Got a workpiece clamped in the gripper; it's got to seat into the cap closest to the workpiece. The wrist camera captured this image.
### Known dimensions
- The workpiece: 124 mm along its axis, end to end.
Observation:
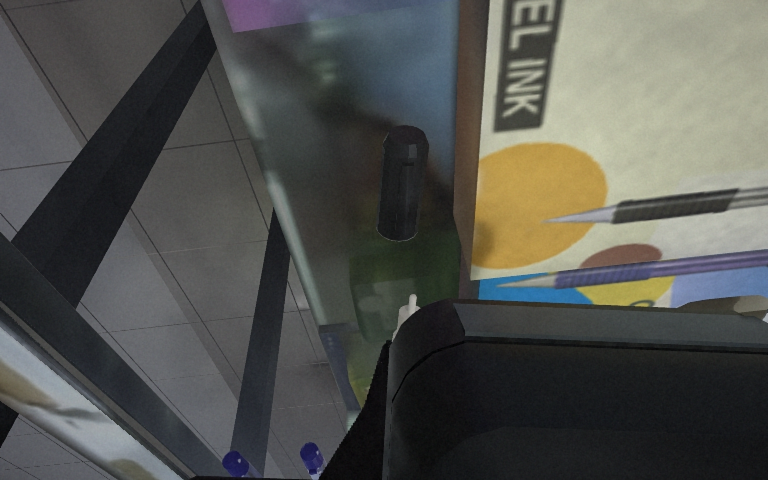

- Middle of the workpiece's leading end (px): (413, 294)
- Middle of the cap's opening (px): (397, 227)
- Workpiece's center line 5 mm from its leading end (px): (411, 308)
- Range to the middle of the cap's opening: 11.1 cm
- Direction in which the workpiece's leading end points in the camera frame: [0.07, -0.87, -0.49]
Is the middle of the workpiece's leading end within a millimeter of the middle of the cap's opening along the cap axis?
No
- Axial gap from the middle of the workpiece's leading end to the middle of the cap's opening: 30.2 mm
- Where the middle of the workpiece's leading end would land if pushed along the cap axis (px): (426, 217)
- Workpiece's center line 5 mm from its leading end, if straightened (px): (411, 305)
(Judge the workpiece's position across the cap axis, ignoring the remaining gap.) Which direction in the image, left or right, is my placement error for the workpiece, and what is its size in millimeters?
Right, 6.7 mm
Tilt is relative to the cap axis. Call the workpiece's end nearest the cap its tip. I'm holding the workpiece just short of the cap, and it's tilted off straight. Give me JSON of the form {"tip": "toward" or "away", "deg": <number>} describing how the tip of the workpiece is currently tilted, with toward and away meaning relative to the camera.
{"tip": "away", "deg": 14}
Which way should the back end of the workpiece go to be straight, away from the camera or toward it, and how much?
Away from the camera, 14 degrees.
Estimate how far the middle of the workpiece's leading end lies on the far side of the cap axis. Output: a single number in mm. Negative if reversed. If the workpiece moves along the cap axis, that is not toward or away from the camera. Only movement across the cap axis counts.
5.2
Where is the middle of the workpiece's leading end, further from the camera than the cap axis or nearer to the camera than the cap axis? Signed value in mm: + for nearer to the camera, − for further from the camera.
-5.2
